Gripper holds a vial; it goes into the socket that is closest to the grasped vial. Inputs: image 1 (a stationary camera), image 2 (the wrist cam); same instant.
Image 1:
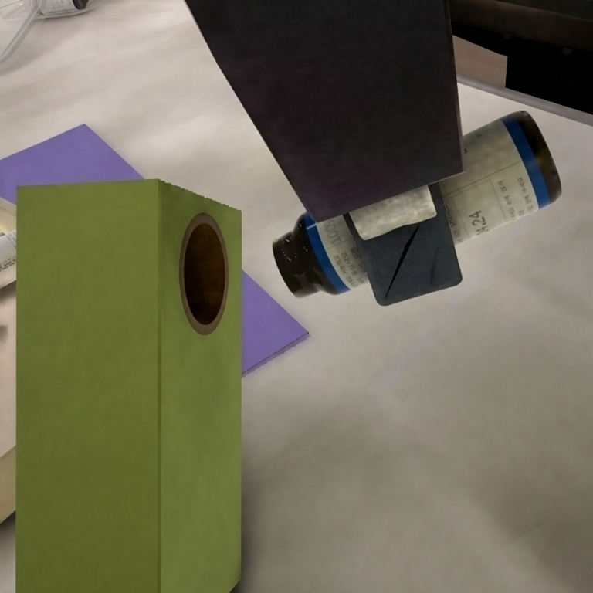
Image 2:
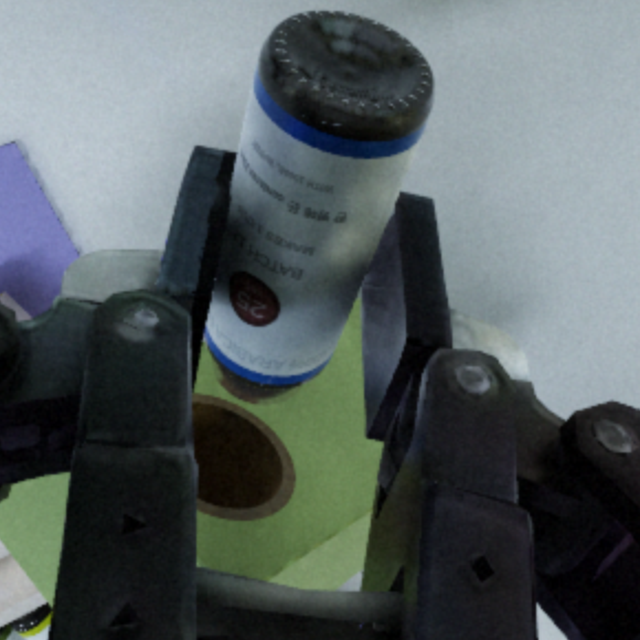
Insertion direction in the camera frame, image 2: [-0.47, 0.78, 0.42]
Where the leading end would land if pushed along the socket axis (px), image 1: [207, 269]

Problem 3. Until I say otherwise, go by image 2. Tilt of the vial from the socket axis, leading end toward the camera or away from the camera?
Away
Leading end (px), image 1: [288, 268]
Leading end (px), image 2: [260, 363]
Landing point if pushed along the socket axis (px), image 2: [210, 451]
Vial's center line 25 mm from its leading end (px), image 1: [372, 230]
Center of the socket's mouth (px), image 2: [218, 452]
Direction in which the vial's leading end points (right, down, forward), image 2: [-0.26, 0.63, 0.73]
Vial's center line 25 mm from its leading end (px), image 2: [285, 279]

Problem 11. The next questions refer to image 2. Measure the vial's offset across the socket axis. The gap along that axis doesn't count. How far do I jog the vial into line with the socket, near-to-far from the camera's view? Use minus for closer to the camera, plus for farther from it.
+0.7 mm

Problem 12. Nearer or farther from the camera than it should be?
nearer

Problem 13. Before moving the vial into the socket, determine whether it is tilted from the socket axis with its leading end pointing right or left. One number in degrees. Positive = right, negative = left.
+7
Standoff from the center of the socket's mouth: 23.9 mm
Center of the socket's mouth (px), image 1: [206, 274]
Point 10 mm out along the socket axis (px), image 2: [238, 417]
